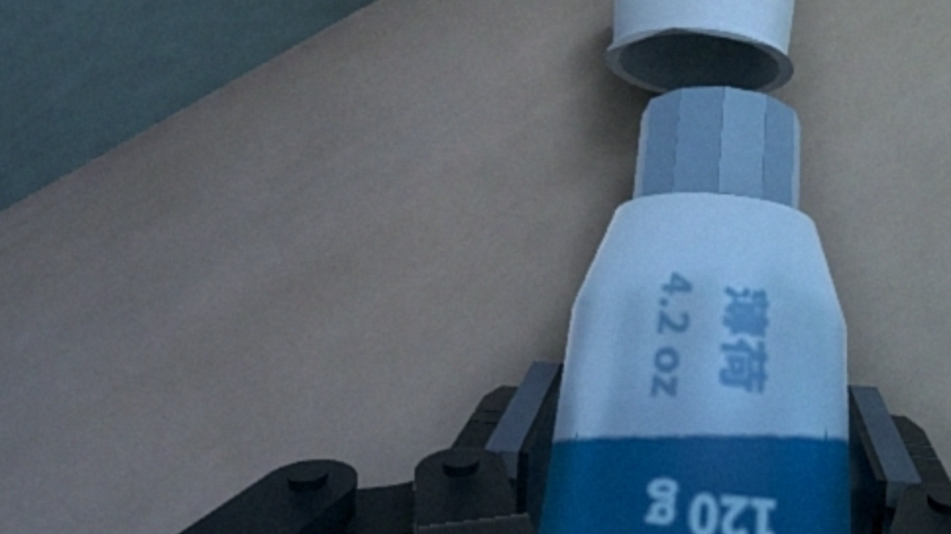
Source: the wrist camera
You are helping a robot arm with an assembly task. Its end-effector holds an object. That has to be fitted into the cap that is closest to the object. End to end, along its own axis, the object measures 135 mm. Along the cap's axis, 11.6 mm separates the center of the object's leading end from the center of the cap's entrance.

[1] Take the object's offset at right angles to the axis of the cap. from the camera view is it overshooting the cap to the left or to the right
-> to the right

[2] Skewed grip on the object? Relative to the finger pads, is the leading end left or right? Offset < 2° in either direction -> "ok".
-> ok

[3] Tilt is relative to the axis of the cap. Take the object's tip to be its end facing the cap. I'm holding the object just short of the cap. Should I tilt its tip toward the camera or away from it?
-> Toward the camera.

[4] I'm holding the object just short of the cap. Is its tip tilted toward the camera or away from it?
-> Away from the camera.

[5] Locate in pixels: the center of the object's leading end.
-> (721, 120)

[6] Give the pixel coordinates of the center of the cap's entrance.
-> (698, 66)

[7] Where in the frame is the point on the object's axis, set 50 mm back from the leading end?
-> (705, 369)

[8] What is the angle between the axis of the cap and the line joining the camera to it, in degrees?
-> 68°

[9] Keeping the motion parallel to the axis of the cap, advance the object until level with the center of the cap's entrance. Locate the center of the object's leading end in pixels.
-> (724, 68)
